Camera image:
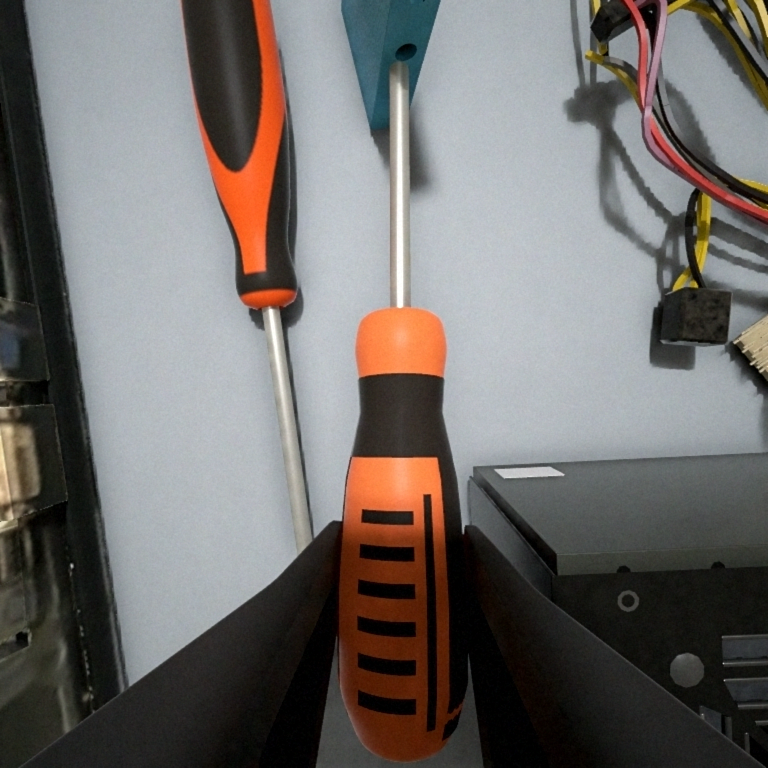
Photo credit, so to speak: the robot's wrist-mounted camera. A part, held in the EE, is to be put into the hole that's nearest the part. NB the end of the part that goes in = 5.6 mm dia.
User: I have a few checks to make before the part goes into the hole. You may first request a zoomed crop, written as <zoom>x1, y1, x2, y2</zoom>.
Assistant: <zoom>330, 0, 490, 160</zoom>
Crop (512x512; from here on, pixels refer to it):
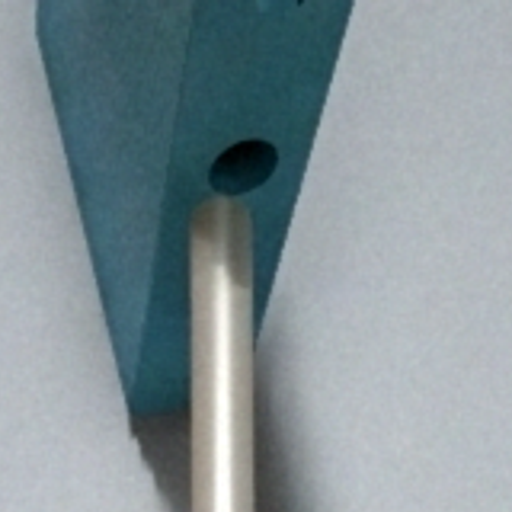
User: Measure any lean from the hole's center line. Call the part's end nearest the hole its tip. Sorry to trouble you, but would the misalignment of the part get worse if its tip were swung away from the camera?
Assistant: Yes
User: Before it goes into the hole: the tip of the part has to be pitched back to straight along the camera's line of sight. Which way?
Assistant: Toward the lens
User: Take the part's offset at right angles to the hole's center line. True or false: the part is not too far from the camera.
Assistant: False
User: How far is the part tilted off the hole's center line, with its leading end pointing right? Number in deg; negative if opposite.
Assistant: 11
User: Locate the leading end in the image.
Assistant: (220, 220)
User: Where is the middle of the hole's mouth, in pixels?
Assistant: (243, 168)
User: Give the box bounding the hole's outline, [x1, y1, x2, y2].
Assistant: [208, 138, 278, 195]
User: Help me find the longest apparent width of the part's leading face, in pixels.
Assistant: 61 px
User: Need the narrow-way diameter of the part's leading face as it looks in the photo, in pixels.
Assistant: 51 px
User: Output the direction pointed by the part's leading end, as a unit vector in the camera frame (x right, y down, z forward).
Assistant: [0.00, -0.99, 0.15]
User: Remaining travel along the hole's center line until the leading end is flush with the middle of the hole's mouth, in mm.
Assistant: 2.9 mm
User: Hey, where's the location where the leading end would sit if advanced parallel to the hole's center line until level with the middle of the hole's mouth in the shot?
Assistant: (213, 188)
